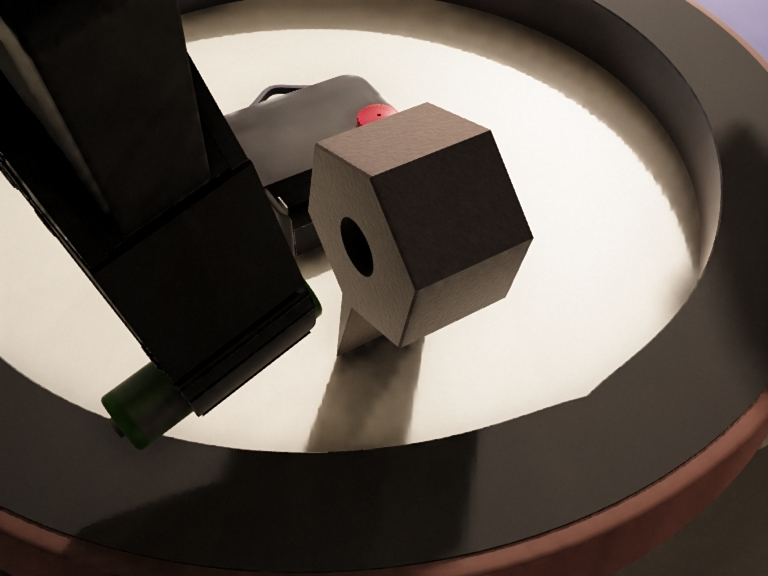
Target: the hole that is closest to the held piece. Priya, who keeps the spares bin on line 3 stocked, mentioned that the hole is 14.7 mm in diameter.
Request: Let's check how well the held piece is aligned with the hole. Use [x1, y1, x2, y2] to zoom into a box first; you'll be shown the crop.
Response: [40, 60, 460, 480]
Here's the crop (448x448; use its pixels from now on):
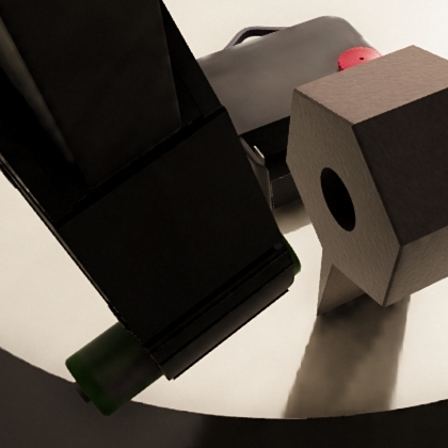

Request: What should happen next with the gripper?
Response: Tilt the held piece's tail end 13 deg toward the top of the picture and 6 deg toward the viewer, pivoting on its leading end. Move the held piece 3.8 mm toward the top of the picture and 1.0 mm away from the viewer. Then guide it straight in.

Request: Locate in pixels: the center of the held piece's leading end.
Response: (283, 242)

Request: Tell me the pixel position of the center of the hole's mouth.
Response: (337, 199)

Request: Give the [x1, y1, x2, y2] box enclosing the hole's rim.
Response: [320, 167, 355, 231]

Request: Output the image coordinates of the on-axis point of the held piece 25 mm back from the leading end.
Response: (185, 315)

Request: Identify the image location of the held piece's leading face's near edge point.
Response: (290, 241)

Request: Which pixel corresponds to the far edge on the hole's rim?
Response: (326, 204)

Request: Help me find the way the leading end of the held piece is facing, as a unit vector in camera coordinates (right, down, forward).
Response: [0.77, -0.59, 0.25]

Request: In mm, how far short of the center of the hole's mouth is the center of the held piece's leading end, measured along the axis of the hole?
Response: 15.3 mm

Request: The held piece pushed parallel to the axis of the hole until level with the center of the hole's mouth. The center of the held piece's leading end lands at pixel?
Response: (346, 215)

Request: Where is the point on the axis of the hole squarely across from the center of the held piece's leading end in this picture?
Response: (274, 226)
